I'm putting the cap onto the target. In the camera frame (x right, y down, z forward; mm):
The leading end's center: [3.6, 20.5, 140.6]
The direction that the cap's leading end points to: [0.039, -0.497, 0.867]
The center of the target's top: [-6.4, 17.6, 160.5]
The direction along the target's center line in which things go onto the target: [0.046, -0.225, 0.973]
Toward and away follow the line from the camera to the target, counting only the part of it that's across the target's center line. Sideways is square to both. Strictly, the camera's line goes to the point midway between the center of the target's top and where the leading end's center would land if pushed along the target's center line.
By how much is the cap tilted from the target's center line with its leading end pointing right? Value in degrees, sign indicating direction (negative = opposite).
-3
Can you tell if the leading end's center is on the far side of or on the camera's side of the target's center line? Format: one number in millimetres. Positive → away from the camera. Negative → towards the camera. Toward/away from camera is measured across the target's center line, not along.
-3.3
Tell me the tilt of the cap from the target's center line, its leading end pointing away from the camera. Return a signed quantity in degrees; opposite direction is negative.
-17
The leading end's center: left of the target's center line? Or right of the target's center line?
right
